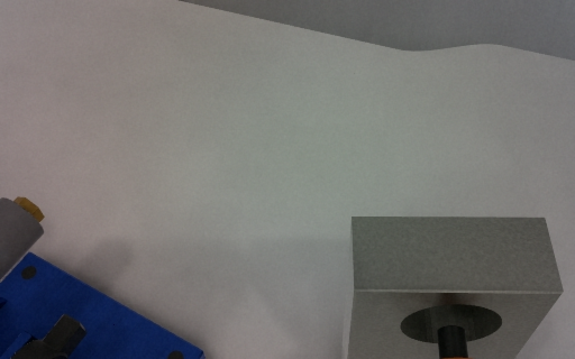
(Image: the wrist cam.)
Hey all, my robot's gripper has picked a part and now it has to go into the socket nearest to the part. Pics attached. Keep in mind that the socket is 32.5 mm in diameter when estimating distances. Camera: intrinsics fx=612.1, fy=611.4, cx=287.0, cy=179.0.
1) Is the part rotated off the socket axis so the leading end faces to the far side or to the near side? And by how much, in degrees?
Near side, 2 degrees
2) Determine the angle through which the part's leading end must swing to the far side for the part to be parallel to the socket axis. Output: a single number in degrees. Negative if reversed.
2
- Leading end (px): (450, 329)
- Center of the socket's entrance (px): (450, 325)
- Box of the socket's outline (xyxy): [400, 304, 502, 343]
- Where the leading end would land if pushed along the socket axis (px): (450, 325)
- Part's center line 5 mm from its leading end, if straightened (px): (452, 344)
